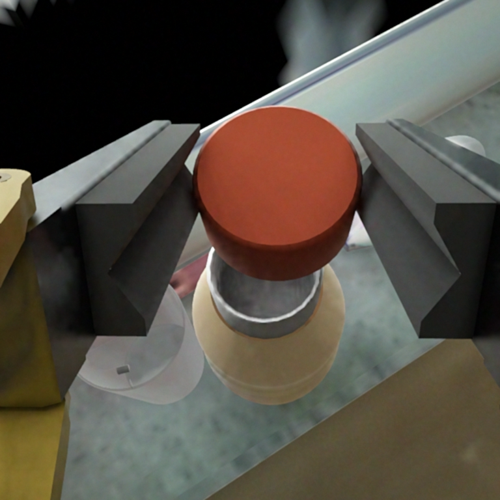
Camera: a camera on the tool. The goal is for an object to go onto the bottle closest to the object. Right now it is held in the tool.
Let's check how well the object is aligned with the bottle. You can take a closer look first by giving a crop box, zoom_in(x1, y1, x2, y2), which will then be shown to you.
zoom_in(80, 140, 360, 420)
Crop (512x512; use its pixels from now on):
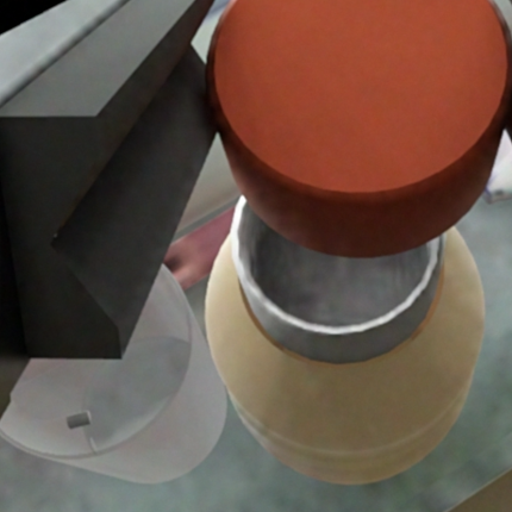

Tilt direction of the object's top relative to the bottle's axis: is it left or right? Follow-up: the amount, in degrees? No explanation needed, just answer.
left, 1°

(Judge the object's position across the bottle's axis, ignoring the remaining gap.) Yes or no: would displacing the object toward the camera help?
Yes

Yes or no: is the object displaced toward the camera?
No
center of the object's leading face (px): x=361, y=129
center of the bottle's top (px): x=337, y=233
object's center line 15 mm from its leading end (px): x=359, y=77
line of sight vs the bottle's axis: 21°
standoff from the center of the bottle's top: 23 mm
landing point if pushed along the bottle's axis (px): x=361, y=191
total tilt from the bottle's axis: 1°
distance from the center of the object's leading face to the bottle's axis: 9 mm
